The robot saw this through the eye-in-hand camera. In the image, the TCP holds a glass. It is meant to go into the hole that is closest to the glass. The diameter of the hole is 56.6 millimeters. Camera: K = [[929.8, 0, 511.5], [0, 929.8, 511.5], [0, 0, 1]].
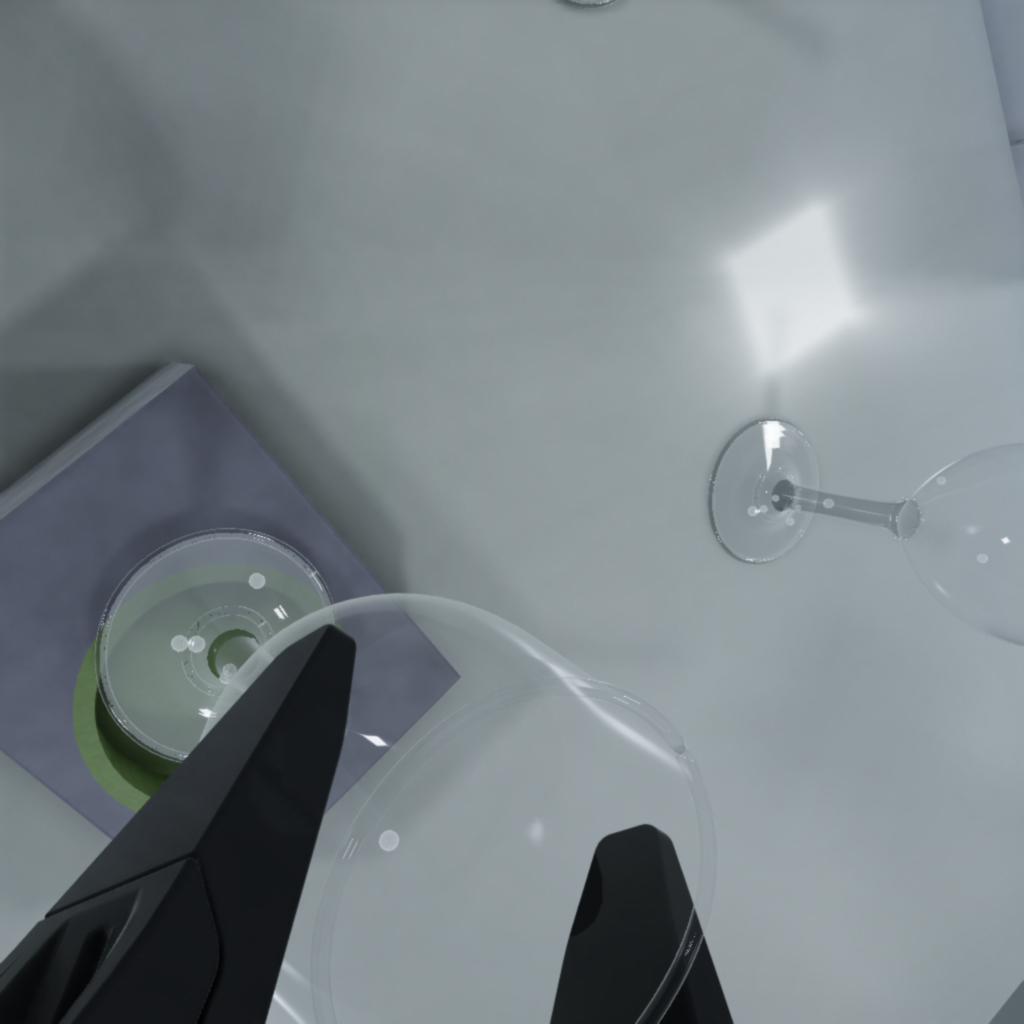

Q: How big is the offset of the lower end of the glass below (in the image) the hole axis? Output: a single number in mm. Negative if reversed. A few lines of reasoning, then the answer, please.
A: Leading end at (221, 644), hole at (222, 695)
Gap along the axis ≈ 4.7 mm
Pushed straight in, it lands at (216, 639)
Its miss has a component of 56.9 px up in the image
Scale that way ≈ 3.96 px/mm
Offset = 56.9 / 3.96 = 14.4 mm
Answer: -14.4
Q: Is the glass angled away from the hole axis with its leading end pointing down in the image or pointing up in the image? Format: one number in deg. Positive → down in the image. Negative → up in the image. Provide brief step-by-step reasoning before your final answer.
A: Leading end at (221, 644)
50 mm back along its center line: (289, 701)
If it were straight, that would be at (278, 718)
The difference has a component of 15.3 px up in the image
At about 4.99 px/mm, that's 15.3 / 4.99 = 3.1 mm
Its rear end leans asin(3.1 / 50) = 4° that way, so its leading end points down in the image
Answer: +4
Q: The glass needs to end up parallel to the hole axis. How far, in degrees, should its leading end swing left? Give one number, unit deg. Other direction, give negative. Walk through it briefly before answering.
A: Leading end at (221, 644)
50 mm back along its center line: (289, 701)
If it were straight, that would be at (278, 718)
The difference has a component of 12.5 px right
At about 5.33 px/mm, that's 12.5 / 5.33 = 2.3 mm
Its rear end leans asin(2.3 / 50) = 3° that way, so its leading end points left
Answer: -3
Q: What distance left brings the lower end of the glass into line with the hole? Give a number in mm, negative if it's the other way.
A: -0.5
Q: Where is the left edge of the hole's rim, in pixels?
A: (95, 718)
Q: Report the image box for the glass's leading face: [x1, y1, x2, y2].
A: [94, 527, 333, 761]
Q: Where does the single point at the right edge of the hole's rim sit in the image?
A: (335, 675)
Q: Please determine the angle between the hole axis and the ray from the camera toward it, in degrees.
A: 23
